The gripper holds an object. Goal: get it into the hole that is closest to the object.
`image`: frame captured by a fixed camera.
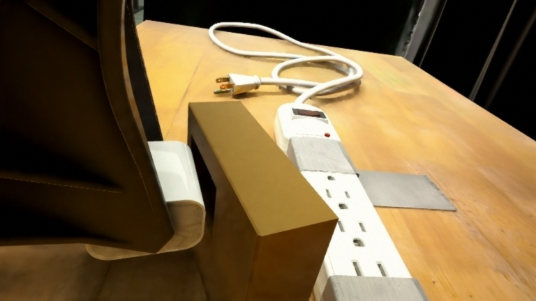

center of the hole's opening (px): (201, 183)
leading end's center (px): (197, 190)
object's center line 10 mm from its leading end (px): (174, 192)
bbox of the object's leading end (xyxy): [190, 146, 206, 241]
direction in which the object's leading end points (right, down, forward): [0.93, -0.03, 0.36]
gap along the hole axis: 2.1 mm
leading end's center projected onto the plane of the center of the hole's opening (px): (202, 189)
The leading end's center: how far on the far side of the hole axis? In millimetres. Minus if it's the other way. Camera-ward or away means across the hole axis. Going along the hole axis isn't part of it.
-0.4
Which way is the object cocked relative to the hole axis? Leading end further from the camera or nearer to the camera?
nearer
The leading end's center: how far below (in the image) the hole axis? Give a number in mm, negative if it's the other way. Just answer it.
2.9
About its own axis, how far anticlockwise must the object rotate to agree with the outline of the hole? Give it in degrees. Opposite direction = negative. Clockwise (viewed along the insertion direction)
0.9
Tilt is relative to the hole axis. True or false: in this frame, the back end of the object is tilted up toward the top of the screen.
True
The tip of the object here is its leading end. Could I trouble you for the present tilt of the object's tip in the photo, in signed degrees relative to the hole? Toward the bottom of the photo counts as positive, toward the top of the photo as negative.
+4.1°
